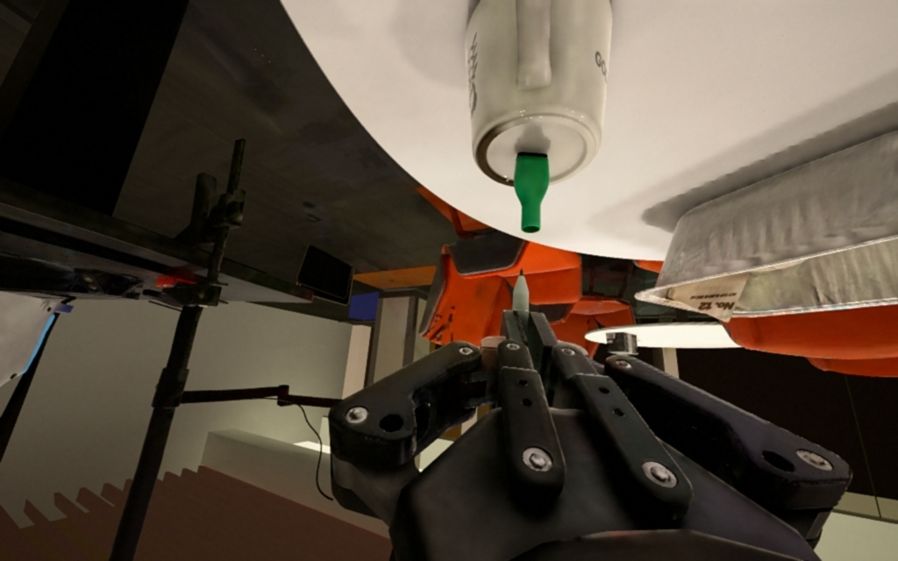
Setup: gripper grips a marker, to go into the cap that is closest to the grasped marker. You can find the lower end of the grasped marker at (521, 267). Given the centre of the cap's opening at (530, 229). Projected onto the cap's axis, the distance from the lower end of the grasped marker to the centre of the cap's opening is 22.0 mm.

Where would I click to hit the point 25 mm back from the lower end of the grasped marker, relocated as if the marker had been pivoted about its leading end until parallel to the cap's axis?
(520, 312)
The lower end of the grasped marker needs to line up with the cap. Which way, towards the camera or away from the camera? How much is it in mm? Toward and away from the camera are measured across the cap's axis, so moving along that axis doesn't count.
towards, 2 mm
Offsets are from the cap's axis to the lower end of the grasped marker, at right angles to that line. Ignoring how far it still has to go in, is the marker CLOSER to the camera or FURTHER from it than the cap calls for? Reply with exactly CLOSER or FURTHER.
FURTHER
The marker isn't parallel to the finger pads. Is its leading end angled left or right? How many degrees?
0°
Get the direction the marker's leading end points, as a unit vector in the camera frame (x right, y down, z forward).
[0.09, -0.96, 0.26]
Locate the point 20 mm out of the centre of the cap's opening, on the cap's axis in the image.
(530, 263)
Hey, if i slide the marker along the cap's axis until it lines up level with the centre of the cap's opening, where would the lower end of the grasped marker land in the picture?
(522, 231)
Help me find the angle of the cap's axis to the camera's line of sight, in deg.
65°
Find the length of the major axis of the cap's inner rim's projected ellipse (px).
17 px
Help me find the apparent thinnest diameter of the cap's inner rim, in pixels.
7 px
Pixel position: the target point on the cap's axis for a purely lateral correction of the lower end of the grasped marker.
(530, 266)
